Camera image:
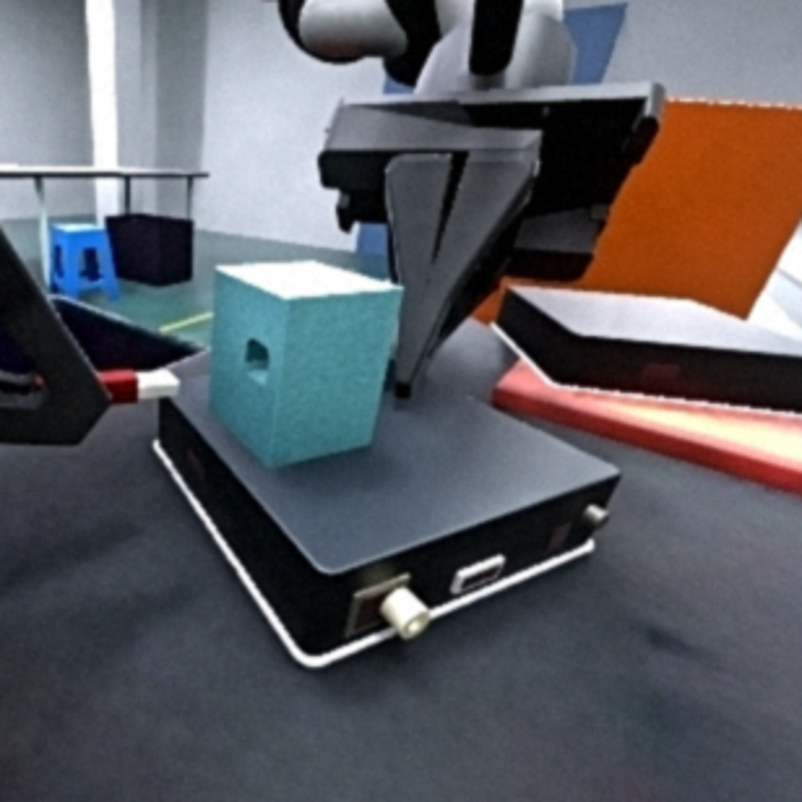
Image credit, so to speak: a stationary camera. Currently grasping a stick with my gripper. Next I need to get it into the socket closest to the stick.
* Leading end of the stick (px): [172, 383]
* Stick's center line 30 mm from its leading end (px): [52, 392]
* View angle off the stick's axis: 67°
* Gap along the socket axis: 23 mm
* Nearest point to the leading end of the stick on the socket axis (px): [175, 372]

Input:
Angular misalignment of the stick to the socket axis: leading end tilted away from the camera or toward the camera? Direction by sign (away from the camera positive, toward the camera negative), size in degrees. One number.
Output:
3

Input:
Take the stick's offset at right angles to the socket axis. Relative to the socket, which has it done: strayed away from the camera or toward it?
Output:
away

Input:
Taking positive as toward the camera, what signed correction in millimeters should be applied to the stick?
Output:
+3 mm

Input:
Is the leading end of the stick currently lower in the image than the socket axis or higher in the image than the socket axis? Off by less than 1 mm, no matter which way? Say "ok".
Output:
Lower

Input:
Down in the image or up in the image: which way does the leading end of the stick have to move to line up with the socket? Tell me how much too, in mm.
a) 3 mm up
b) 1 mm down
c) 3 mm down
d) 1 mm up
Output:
a

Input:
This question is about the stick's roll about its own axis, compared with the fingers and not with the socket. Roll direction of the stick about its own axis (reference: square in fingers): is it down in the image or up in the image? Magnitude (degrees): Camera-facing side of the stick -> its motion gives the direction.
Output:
Unclear from this view: somewhere between 20° up and 19° down. A closer look or another angle would help.
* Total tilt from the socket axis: 5°
